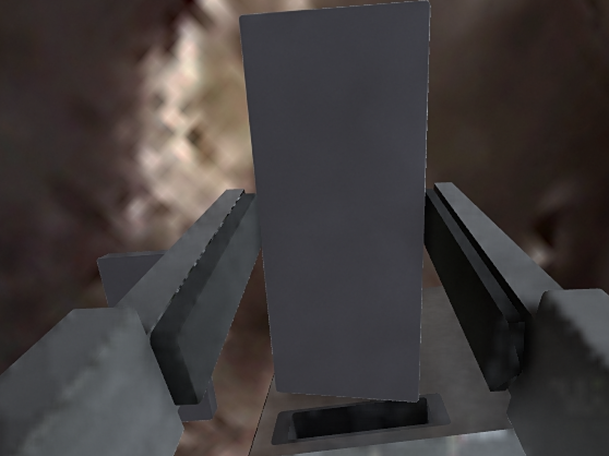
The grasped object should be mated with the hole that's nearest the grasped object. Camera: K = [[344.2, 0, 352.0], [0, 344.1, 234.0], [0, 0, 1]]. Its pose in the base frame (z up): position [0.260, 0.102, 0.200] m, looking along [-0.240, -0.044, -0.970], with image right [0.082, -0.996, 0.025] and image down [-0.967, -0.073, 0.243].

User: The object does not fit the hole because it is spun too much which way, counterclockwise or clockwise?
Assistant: clockwise
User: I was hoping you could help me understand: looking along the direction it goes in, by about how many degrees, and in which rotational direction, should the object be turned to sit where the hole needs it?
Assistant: 9° counterclockwise
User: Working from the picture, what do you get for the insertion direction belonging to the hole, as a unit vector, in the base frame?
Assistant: [-0.98, -0.20, 0.00]
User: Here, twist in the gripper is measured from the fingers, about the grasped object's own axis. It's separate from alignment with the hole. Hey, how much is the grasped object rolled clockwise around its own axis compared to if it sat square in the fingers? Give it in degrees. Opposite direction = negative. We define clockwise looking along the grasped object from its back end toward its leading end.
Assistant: 9
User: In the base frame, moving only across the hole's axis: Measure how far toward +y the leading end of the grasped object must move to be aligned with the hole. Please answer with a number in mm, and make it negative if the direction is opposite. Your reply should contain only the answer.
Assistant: -2.3
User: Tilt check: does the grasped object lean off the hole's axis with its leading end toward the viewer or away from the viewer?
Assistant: away
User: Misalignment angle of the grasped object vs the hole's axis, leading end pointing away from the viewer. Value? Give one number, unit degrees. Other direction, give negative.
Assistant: 2
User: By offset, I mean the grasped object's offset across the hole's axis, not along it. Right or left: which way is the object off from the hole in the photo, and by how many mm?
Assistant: Left, 2.2 mm
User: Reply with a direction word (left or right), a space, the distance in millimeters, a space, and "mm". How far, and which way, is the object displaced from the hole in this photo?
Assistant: left 2.2 mm
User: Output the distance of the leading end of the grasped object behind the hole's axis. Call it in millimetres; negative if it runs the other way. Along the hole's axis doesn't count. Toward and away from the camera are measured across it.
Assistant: 2.1
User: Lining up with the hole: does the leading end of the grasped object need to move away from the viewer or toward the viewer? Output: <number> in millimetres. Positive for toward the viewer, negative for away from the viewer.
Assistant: 2.1
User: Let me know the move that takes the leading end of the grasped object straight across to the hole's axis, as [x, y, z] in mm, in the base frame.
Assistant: [0.5, -2.3, 2.0]
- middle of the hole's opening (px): [359, 417]
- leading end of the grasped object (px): [347, 387]
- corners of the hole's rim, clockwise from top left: [292, 412], [425, 397], [434, 422], [287, 440]
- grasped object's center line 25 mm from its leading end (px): [344, 303]
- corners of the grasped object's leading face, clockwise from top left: [285, 372], [417, 380], [419, 404], [275, 393]
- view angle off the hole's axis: 48°
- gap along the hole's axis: 8.6 mm
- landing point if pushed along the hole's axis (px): [351, 413]
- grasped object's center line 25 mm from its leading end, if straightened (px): [335, 303]
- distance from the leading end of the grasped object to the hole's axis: 3.0 mm
